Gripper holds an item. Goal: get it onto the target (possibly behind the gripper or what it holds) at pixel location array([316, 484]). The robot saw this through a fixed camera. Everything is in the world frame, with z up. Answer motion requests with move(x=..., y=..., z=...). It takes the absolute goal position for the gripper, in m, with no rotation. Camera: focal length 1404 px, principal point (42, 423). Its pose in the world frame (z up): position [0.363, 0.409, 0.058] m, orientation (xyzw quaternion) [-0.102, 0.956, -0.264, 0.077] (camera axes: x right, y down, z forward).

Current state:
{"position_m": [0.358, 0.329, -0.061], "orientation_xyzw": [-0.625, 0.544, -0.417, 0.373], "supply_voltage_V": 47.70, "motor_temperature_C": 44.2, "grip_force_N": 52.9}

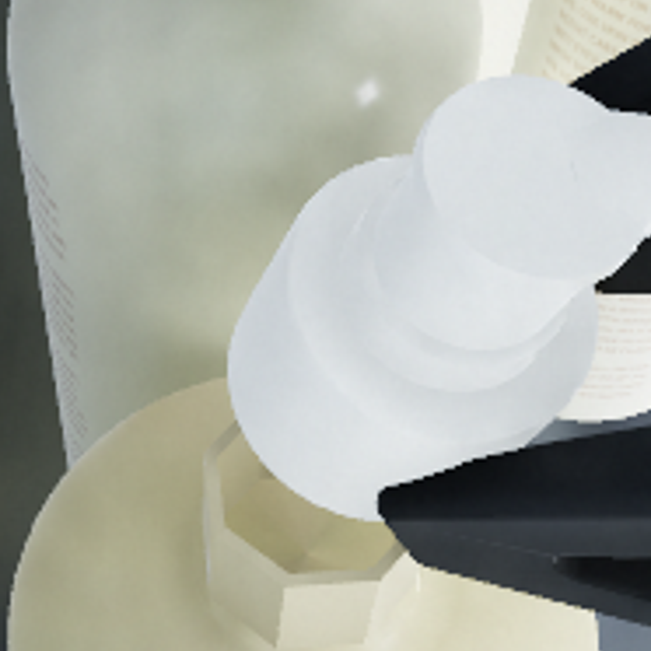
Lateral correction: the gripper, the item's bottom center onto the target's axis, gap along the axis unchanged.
move(x=0.362, y=0.338, z=-0.061)
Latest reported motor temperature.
44.2 C
